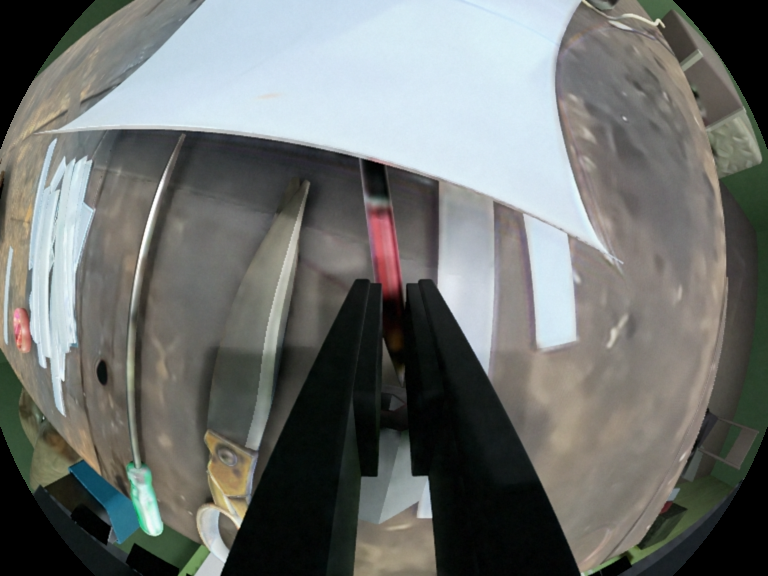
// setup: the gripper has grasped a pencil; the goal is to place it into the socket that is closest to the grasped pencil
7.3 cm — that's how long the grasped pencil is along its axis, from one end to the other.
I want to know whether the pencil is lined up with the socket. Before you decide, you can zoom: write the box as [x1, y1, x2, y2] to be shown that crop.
[290, 250, 460, 420]
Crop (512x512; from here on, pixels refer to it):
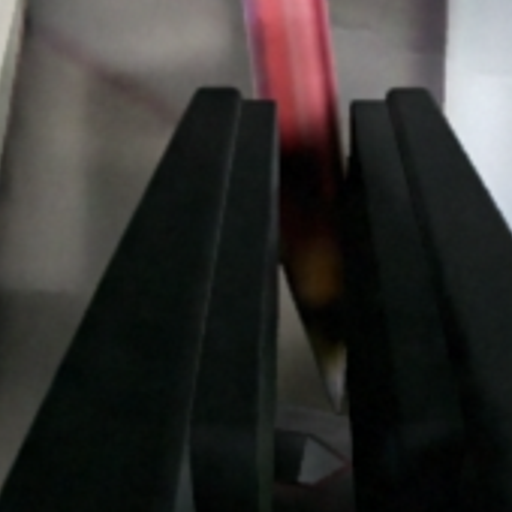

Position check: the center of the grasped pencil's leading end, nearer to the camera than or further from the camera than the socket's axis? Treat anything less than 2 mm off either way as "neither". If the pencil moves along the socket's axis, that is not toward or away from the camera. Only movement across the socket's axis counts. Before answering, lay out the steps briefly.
Leading end at (336, 411), socket at (273, 452)
Gap along the axis ≈ 1.6 mm
Pushed straight in, it lands at (333, 427)
Its miss has a component of 36.3 px further from the camera
Scale that way ≈ 3.77 px/mm
Offset = 36.3 / 3.77 = 9.6 mm
=> Further

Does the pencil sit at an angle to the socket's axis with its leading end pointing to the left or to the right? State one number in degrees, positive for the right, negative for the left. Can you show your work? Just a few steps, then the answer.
Leading end at (336, 411)
30 mm back along its center line: (296, 94)
If it were straight, that would be at (396, 97)
The difference has a component of 97.6 px to the left
At about 11.1 px/mm, that's 97.6 / 11.1 = 8.8 mm
Its tail end leans asin(8.8 / 30) = 17° that way, so its leading end points to the right
=> +17

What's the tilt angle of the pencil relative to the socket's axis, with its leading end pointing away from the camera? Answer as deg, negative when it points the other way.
+6
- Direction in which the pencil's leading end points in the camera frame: [0.13, 0.99, 0.04]
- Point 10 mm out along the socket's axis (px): (294, 341)
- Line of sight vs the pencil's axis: 67°
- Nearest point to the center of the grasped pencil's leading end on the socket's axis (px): (276, 435)
